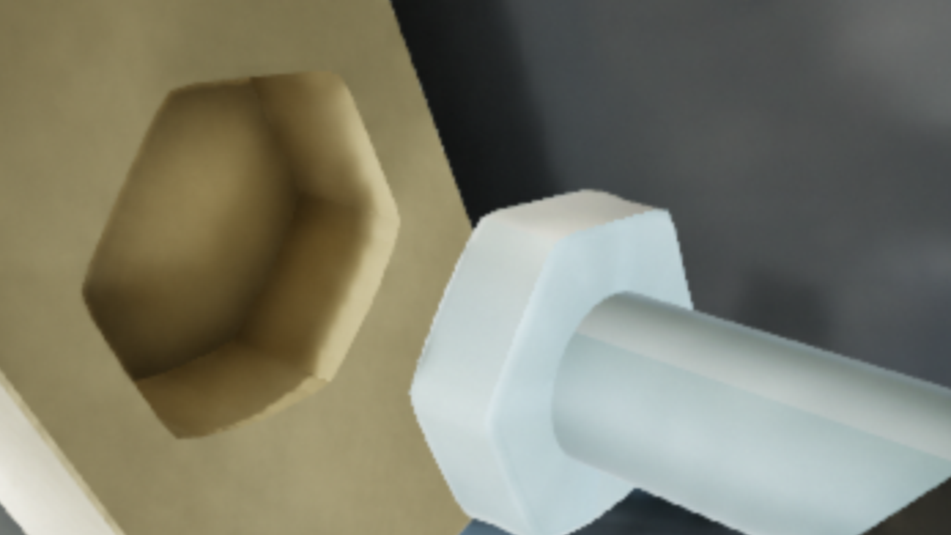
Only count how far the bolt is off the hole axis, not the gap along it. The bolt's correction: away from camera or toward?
Toward the camera.
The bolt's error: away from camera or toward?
Away from the camera.
